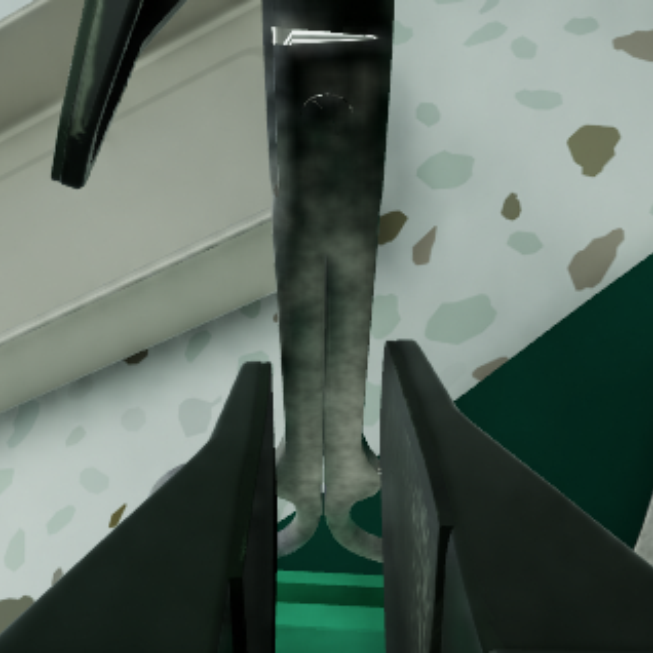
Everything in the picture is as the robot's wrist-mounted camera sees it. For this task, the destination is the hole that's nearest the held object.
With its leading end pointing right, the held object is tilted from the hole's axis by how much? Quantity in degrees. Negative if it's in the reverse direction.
2

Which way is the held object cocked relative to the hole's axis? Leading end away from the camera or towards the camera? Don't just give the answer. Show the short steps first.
Leading end at [323, 558]
50 mm back along its center line: [323, 367]
If it were straight, that would be at [346, 317]
The difference has a component of 45.7 px towards the camera
At about 4.75 px/mm, that's 45.7 / 4.75 = 9.6 mm
Its tail end leans asin(9.6 / 50) = 11° that way, so its leading end points away from the camera
=> away

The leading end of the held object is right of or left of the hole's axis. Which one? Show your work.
Leading end at [323, 558], hole at [333, 594]
Gap along the axis ≈ 11.2 mm
Pushed straight in, it lands at [319, 601]
Its miss has a component of 14.1 px left
Scale that way ≈ 5.8 px/mm
Offset = 14.1 / 5.8 = 2.4 mm
=> left

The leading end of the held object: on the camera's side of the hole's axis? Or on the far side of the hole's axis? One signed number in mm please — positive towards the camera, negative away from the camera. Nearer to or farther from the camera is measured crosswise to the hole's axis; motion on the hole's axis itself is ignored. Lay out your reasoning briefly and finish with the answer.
Leading end at [323, 558], hole at [333, 594]
Gap along the axis ≈ 11.2 mm
Pushed straight in, it lands at [319, 601]
Its miss has a component of 7.9 px towards the camera
Scale that way ≈ 4.52 px/mm
Offset = 7.9 / 4.52 = 1.7 mm
=> 1.7

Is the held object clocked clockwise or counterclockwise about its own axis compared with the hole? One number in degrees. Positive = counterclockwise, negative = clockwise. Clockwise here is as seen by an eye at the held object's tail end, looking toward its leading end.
1

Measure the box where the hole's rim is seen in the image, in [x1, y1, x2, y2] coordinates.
[171, 576, 494, 613]

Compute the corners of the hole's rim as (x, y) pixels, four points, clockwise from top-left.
[174, 576], [492, 592], [494, 613], [171, 597]

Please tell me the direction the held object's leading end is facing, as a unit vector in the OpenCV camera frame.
[0.01, 0.55, 0.84]

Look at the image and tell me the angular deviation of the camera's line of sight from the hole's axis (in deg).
39°

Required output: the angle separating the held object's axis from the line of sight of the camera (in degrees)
30°

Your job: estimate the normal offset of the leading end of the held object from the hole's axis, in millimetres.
3.0 mm
